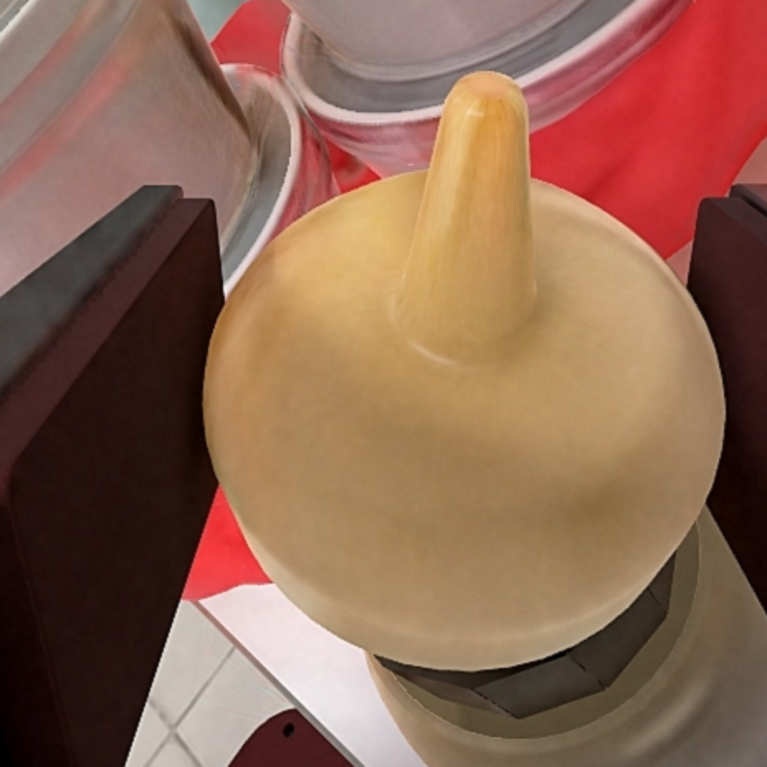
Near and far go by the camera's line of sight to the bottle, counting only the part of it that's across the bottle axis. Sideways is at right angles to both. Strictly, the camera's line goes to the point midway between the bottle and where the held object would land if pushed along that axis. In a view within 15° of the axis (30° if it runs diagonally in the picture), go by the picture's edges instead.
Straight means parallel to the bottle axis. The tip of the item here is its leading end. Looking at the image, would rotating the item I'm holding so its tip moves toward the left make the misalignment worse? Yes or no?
Yes

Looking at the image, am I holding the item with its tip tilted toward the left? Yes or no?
Yes

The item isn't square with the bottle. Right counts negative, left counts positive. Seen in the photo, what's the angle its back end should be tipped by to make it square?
18°

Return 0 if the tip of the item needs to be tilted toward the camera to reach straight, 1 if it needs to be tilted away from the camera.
0

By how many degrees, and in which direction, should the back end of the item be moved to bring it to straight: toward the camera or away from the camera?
19°, away from the camera

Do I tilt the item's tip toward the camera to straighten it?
Yes.

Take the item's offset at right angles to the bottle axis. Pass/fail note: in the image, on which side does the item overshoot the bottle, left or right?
Right
